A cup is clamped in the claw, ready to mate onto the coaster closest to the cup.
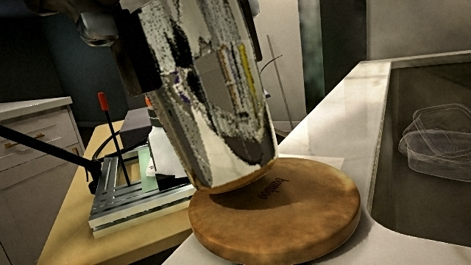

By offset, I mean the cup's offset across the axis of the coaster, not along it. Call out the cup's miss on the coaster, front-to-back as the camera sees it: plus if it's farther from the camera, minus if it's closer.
+6 mm

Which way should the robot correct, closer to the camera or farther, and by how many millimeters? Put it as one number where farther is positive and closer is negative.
-6 mm

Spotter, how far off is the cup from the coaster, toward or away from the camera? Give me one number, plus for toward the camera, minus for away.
-6 mm

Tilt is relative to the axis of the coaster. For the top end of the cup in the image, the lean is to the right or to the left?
left

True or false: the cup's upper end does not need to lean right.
false

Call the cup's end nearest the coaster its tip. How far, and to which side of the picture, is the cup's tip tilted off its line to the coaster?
12° to the right

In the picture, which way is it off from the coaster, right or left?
left

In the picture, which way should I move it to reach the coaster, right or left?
right

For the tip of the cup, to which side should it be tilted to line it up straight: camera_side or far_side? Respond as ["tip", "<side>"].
["tip", "far_side"]
